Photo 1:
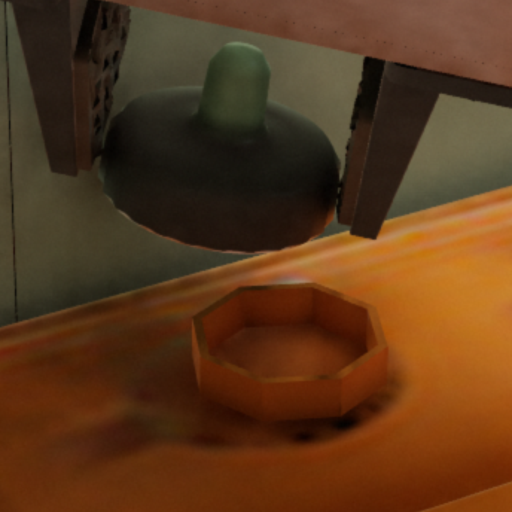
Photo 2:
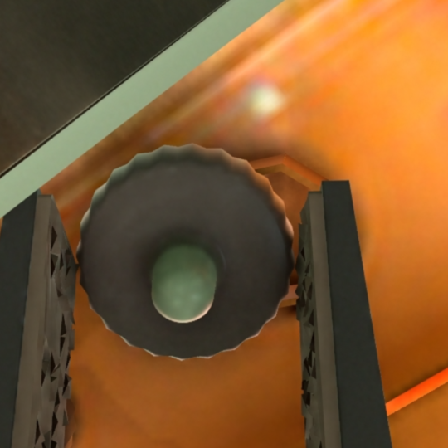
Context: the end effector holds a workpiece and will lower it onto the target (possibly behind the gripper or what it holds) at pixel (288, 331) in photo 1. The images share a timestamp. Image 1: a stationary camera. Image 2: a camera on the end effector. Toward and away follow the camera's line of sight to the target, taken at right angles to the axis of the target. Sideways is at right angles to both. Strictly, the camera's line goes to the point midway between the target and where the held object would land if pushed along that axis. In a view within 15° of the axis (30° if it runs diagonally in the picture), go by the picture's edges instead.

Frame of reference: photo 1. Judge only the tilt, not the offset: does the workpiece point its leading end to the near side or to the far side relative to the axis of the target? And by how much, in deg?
1° to the near side
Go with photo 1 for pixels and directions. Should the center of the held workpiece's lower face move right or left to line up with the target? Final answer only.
Right
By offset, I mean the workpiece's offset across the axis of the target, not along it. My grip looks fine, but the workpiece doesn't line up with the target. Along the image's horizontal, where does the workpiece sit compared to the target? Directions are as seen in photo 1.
To the left of it.
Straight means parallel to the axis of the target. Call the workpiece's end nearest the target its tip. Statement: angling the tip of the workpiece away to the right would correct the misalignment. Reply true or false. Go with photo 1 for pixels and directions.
true
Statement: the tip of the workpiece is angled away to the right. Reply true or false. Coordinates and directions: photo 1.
false
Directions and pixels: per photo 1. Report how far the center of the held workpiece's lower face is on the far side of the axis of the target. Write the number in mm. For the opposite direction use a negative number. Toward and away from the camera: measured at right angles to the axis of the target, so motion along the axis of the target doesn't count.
7.4
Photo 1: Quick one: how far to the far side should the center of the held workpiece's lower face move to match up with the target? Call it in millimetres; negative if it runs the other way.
-7.4
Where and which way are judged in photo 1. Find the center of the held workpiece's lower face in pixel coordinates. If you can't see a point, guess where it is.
(215, 196)
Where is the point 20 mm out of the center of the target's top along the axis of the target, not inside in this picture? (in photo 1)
(290, 216)
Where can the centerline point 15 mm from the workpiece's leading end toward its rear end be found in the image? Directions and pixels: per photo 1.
(232, 108)
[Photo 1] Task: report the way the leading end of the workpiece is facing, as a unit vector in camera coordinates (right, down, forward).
[-0.19, 0.86, 0.48]
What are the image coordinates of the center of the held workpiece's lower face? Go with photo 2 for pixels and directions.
(187, 244)
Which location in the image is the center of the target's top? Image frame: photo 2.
(270, 239)
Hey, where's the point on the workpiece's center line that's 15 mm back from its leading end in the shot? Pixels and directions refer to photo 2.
(184, 276)
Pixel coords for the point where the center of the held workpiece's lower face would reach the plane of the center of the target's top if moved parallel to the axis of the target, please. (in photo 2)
(207, 207)
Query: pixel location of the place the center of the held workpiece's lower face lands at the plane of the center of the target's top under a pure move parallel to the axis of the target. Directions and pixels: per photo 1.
(215, 305)
